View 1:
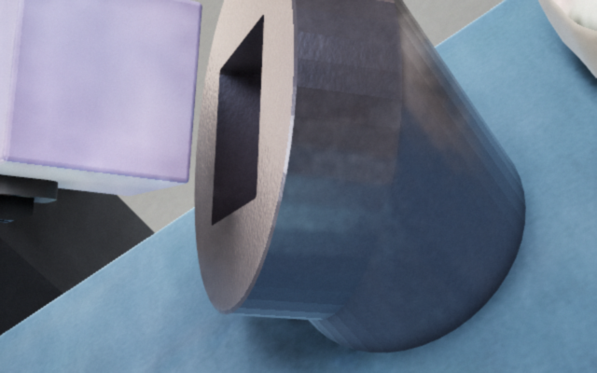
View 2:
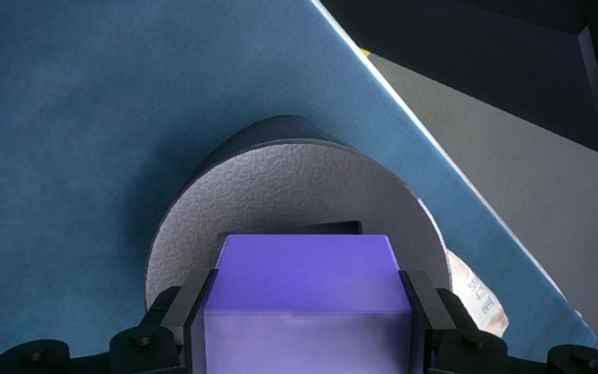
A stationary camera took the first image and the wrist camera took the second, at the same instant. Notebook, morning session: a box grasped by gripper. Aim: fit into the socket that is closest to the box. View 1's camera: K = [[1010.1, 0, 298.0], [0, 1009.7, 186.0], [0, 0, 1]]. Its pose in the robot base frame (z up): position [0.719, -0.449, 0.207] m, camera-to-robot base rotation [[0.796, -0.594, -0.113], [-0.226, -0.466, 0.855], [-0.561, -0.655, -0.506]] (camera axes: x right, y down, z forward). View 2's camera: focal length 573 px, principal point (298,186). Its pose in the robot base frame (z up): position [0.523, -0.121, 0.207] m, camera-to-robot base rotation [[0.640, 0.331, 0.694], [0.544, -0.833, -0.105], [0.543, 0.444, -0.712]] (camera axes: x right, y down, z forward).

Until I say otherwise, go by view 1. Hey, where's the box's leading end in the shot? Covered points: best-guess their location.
(165,105)
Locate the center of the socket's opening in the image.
(236,125)
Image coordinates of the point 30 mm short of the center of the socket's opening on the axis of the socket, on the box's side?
(137,114)
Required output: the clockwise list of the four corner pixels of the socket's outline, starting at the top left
(264,13), (256,197), (211,226), (219,67)
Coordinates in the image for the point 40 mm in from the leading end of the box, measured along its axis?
(31,83)
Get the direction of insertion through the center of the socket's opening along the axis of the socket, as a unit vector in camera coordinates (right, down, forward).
[0.95, 0.10, 0.30]
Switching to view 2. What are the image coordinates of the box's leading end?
(309,305)
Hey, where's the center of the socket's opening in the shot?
(297,296)
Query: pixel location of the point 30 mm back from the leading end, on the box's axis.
(309,356)
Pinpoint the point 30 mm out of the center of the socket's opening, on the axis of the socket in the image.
(295,325)
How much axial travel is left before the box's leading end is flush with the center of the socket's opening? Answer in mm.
21.2 mm
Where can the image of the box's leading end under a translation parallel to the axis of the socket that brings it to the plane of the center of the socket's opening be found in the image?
(309,286)
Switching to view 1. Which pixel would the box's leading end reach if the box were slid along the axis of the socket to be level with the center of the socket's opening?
(234,113)
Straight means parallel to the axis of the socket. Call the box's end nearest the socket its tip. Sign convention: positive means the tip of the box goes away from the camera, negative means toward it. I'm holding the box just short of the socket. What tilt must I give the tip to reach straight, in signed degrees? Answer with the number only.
-9.4
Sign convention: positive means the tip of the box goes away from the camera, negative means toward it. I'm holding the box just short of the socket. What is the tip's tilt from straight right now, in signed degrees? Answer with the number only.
9.4
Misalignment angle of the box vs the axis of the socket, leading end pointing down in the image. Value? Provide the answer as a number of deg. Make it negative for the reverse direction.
1.9
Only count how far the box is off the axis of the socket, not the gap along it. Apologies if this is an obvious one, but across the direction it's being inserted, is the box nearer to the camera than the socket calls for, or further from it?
further
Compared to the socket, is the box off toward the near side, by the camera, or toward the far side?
Toward the far side, 4.3 mm.
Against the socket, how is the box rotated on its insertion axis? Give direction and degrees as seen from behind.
Clockwise 5.2°
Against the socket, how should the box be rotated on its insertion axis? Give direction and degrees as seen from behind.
Anticlockwise 5.2°
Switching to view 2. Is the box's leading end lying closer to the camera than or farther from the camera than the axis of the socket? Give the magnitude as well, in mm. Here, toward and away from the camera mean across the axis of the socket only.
closer, 3.7 mm
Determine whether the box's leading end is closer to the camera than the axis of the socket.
yes
